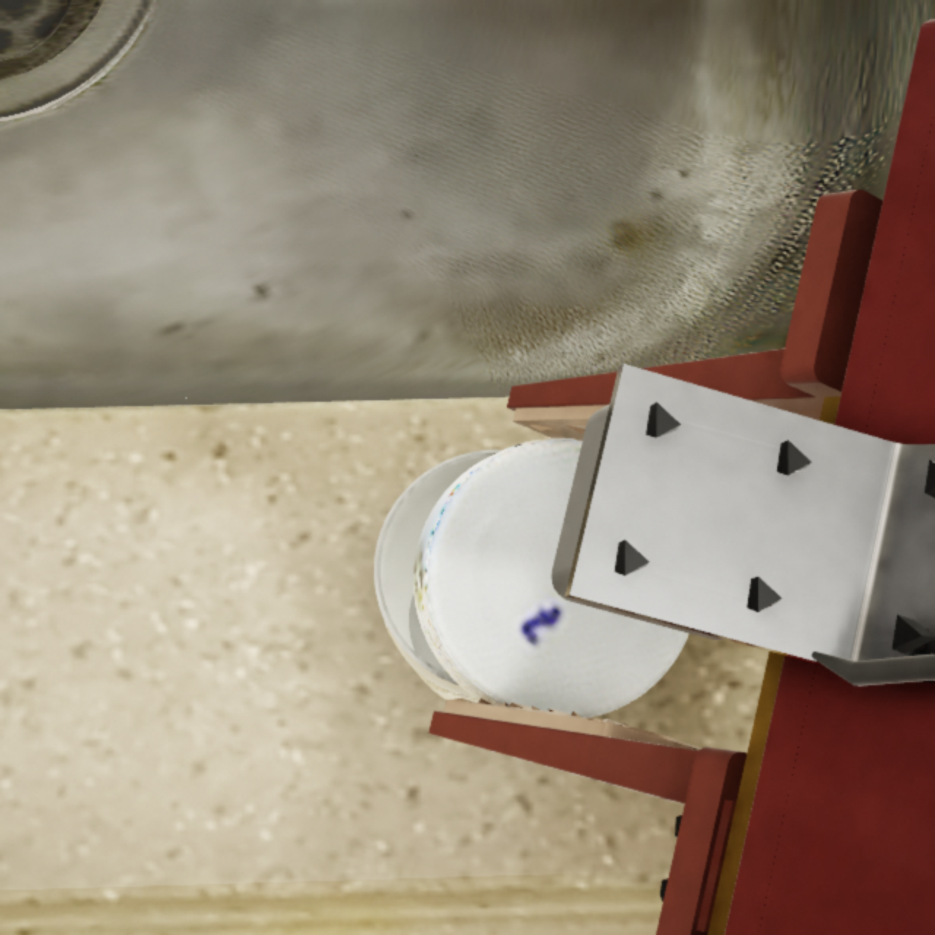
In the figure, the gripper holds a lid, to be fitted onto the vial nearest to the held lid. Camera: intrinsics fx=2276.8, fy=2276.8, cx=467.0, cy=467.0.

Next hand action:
Swing the lid's rear end 12° to the left and 6° toward the top of the picture, pivoting on its lower end. Shift the lid 8 mm to the left and 4 mm toward the top of the picture. Then guide it straight on.
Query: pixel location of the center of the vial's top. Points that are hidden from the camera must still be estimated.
(497, 568)
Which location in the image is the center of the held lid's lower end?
(549, 582)
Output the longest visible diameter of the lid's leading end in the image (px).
278 px
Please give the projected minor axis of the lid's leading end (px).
267 px
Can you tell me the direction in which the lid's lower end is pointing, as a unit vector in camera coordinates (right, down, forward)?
[-0.20, 0.12, 0.97]
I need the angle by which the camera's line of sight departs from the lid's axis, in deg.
14°
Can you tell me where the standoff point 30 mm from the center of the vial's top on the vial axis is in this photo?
(497, 529)
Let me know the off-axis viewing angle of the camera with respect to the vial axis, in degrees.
11°
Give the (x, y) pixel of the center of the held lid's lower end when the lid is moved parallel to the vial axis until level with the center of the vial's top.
(548, 590)
